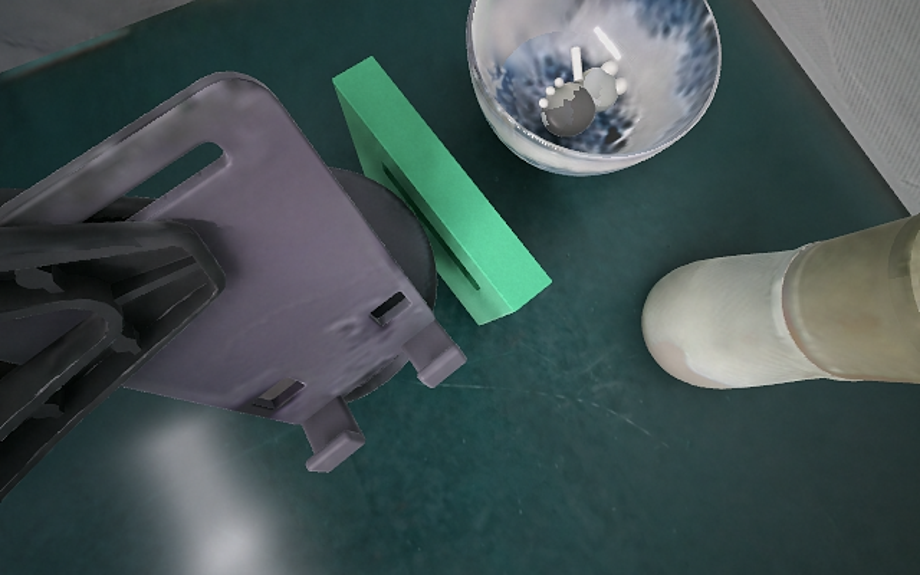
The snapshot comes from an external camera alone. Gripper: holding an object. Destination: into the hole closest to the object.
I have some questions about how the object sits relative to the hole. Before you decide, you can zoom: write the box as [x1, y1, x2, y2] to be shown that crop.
[100, 0, 610, 510]
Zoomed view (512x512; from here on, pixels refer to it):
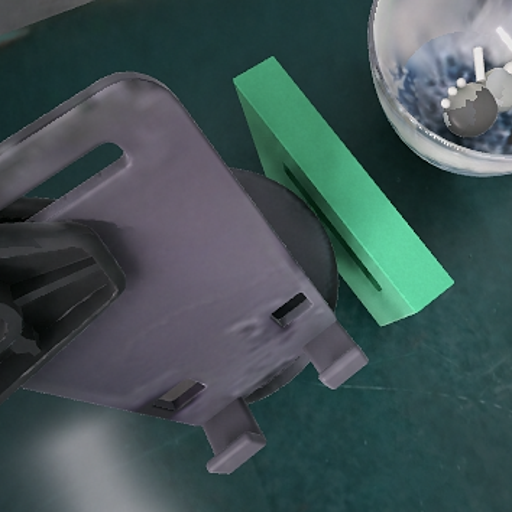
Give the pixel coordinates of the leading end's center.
(314, 214)
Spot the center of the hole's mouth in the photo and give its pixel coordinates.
(331, 227)
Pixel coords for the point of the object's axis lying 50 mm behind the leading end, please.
(201, 296)
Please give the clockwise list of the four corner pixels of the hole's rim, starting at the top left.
(281, 159), (382, 288), (378, 292), (284, 172)
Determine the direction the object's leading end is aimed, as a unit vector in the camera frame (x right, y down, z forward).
[0.78, -0.61, 0.11]
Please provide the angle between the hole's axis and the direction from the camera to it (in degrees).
77.9°
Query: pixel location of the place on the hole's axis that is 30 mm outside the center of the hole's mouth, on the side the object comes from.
(266, 272)
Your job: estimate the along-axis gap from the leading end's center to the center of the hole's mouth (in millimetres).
3.2 mm
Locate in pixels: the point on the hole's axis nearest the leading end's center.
(324, 232)
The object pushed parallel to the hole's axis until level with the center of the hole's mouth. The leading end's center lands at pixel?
(321, 209)
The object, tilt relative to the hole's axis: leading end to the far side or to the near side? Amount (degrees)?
Near side, 3.6°
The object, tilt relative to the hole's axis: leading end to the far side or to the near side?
Near side
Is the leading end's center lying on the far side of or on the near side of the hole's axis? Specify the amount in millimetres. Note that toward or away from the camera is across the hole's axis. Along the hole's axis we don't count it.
Unclear from this view: somewhere between 9.0 mm to the near side and 3.0 mm to the far side. I'd look again from closer, or from another side.
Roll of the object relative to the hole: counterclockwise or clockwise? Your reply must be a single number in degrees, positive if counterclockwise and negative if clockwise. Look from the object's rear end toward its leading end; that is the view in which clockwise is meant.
-1.2
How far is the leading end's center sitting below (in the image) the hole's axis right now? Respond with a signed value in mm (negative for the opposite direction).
-7.5
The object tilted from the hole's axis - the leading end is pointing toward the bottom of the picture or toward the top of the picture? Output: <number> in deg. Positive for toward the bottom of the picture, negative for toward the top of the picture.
-1.6
